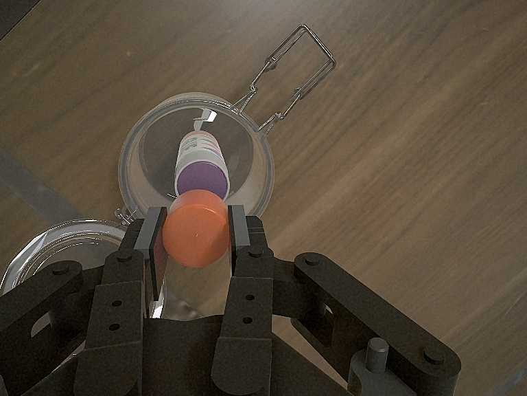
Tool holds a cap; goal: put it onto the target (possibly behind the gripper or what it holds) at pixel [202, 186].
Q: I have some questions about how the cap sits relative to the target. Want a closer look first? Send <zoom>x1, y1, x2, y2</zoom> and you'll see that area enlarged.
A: <zoom>110, 150, 270, 310</zoom>
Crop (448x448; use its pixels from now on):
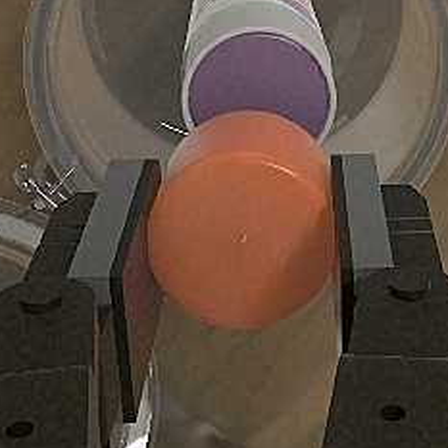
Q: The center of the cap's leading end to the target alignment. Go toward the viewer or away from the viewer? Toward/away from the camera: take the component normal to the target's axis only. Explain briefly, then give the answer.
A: Leading end at (249, 192), target at (259, 101)
Gap along the axis ≈ 6.3 mm
Pushed straight on, it lands at (249, 180)
Its miss has a component of 77.6 px away from the viewer
Scale that way ≈ 5.84 px/mm
Offset = 77.6 / 5.84 = 13.3 mm
Final answer: Toward
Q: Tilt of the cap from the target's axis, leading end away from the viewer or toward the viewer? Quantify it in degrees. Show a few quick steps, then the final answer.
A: If it were straight, the cap would be seen about 19° from end-on
It's seen about 17° from end-on
Its rear end leans 19 - 17 = 2° toward the viewer, so its leading end points away from the viewer
Final answer: Away, 2°
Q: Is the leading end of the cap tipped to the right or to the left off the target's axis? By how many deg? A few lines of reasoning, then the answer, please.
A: Leading end at (249, 192)
20 mm back along its center line: (243, 233)
If it were straight, that would be at (251, 237)
The difference has a component of 7.5 px to the left
At about 7.0 px/mm, that's 7.5 / 7.0 = 1.1 mm
Its rear end leans asin(1.1 / 20) = 3° that way, so its leading end points to the right
Final answer: Right, 3°
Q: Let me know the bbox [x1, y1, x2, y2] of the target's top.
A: [181, 26, 336, 174]
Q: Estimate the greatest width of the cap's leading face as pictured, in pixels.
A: 171 px
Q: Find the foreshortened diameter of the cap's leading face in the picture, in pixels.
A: 161 px
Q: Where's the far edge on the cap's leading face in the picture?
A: (254, 272)
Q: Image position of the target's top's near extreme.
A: (255, 25)
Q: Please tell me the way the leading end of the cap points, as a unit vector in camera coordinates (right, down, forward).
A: [-0.10, -0.24, 0.96]
